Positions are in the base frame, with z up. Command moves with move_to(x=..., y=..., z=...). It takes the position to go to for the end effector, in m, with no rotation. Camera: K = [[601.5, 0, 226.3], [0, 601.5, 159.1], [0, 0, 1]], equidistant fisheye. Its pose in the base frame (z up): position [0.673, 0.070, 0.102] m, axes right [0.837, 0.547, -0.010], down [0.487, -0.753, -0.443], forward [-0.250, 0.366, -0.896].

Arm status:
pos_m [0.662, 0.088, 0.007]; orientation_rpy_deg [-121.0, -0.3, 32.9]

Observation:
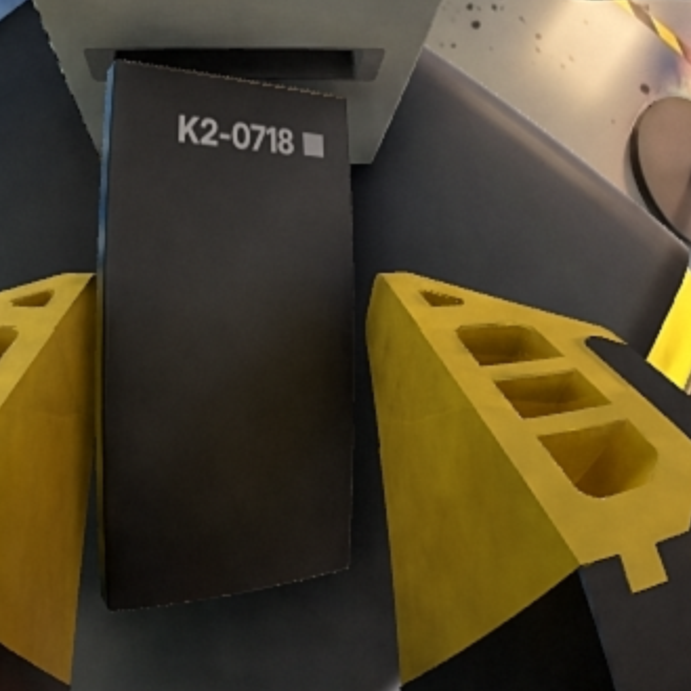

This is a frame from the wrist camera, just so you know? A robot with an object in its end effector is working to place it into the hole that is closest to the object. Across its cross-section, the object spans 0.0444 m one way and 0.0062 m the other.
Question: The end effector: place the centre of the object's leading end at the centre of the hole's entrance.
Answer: move_to(x=0.659, y=0.093, z=0.004)
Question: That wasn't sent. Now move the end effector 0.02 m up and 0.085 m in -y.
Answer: move_to(x=0.662, y=0.003, z=0.027)
